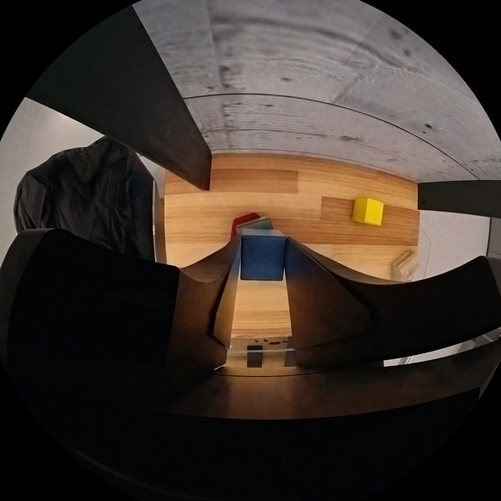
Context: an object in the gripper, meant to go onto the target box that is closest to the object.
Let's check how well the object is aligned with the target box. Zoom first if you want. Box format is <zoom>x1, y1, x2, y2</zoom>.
<zoom>200, 200, 300, 300</zoom>
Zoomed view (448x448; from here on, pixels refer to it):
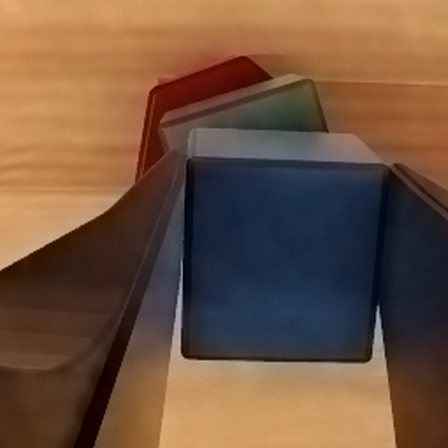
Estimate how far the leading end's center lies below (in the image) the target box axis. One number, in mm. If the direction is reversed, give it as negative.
6
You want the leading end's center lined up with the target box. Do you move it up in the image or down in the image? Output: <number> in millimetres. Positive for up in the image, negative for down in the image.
6
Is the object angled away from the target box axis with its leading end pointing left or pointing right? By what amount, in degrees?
Right, 1°
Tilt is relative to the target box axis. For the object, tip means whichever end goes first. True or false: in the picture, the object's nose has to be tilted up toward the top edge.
False
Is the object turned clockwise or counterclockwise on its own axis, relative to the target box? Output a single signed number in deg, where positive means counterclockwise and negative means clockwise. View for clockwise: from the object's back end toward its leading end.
-19
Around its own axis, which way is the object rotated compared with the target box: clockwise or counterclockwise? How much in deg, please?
Clockwise, 19°
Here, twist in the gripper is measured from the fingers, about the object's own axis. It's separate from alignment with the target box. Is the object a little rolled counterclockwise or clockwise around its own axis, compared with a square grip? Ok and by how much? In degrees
Counterclockwise, 1°
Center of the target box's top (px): (258, 177)
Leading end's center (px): (269, 217)
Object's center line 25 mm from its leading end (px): (282, 261)
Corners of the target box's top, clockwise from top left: (154, 124), (314, 75), (358, 229), (203, 277)
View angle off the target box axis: 9°
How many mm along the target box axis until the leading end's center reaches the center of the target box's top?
Unclear when looking along the axis: probably 0 to 9 mm. A side view would help.
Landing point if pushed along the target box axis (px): (267, 211)
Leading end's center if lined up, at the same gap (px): (260, 182)
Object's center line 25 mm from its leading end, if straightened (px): (284, 250)
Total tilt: 4°
